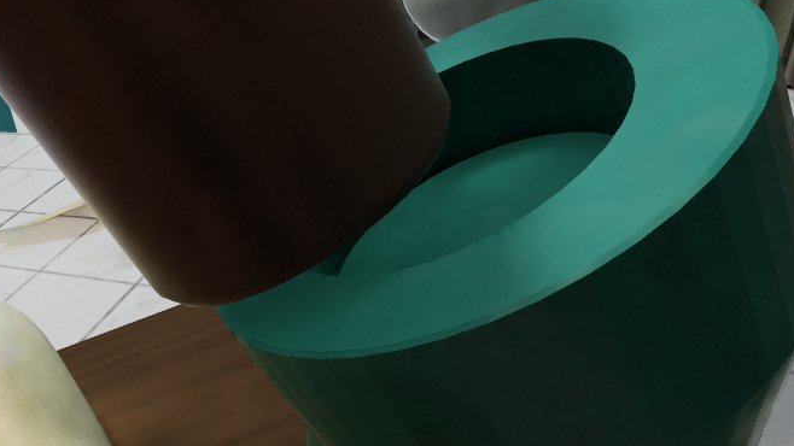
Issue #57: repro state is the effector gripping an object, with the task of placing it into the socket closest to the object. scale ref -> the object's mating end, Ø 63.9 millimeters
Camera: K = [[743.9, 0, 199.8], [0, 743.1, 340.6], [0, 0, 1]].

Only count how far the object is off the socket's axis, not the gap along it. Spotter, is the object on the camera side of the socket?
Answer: No
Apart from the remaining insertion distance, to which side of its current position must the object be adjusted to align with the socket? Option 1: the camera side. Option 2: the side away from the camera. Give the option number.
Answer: 1
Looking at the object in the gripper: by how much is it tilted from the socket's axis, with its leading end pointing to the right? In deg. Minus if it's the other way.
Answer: 0.3
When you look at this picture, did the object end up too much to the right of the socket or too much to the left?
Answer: left
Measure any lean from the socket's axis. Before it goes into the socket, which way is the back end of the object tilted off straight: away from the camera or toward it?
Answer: The back end is tilted 5.9° away from the camera.
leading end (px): (297, 202)
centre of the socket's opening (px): (435, 151)
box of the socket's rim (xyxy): [281, 37, 634, 276]
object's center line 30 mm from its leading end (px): (209, 66)
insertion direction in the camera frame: [0.56, 0.67, 0.48]
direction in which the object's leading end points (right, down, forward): [0.57, 0.72, 0.39]
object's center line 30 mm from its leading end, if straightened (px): (210, 69)
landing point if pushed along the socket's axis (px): (310, 221)
